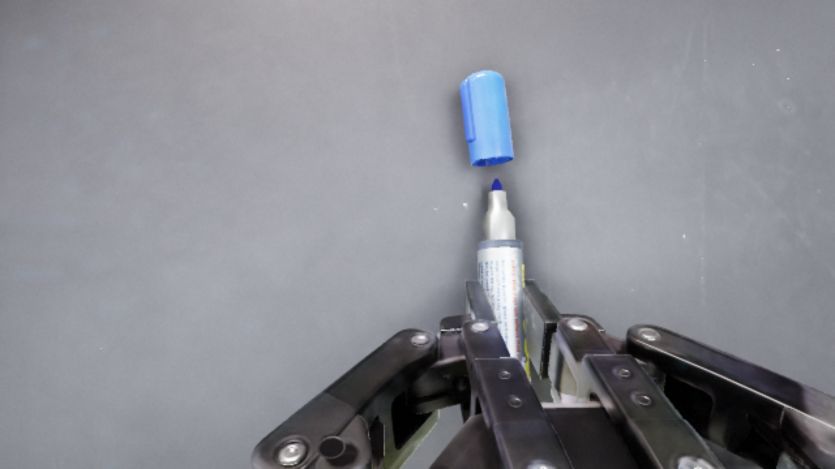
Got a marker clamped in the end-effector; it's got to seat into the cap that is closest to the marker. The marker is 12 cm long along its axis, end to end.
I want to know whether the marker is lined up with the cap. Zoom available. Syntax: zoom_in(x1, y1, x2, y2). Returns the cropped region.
zoom_in(420, 130, 560, 270)
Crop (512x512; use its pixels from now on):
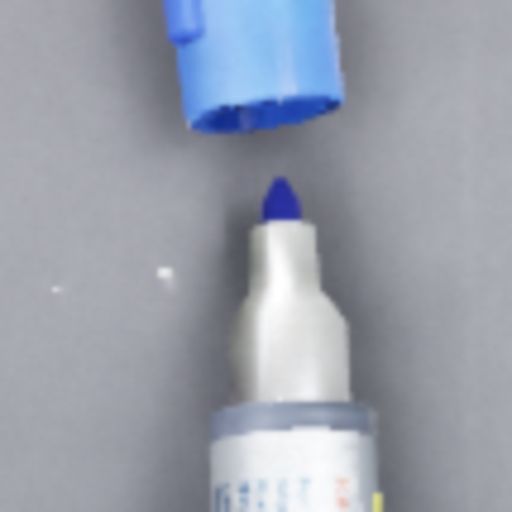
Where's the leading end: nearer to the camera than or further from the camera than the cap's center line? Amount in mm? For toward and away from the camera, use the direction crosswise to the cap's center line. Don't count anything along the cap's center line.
Unclear from this view: somewhere between 9.0 mm nearer and 4.0 mm further. A closer look or another angle would help.
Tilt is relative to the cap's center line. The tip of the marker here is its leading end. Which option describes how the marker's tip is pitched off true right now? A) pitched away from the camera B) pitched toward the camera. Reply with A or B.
A
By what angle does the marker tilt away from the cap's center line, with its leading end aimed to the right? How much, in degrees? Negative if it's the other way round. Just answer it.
4
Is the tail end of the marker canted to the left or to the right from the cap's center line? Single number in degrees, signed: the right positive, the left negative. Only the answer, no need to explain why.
-4
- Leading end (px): (279, 178)
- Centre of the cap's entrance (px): (264, 115)
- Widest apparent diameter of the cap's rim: 120 px
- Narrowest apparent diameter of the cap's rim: 22 px
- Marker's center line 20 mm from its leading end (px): (287, 349)
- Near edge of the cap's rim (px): (262, 104)
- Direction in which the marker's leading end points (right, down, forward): [-0.01, -0.98, 0.21]
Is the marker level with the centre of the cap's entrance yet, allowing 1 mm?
No
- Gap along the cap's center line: 7.0 mm
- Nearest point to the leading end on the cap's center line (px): (271, 176)
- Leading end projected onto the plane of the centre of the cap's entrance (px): (272, 117)
